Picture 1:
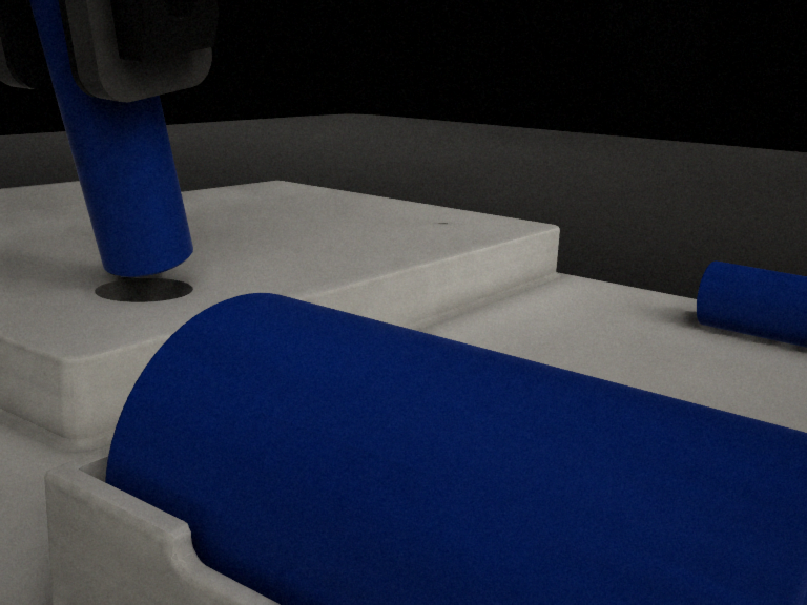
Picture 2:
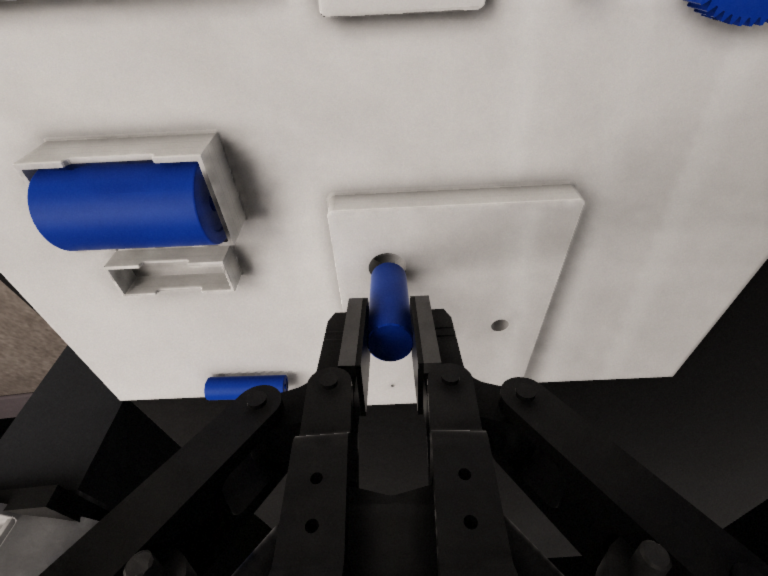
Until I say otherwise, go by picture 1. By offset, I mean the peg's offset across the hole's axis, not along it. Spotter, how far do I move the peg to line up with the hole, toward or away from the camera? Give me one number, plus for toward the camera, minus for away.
+1.2 mm
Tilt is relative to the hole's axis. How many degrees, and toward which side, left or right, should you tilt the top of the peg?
10.9 degrees, right
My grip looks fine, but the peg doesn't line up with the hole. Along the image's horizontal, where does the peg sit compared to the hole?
To the right of it.
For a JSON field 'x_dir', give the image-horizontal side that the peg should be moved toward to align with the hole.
left
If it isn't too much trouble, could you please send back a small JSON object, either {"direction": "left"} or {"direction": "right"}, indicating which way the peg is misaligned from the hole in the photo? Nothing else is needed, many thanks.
{"direction": "right"}
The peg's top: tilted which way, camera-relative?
Toward the camera.
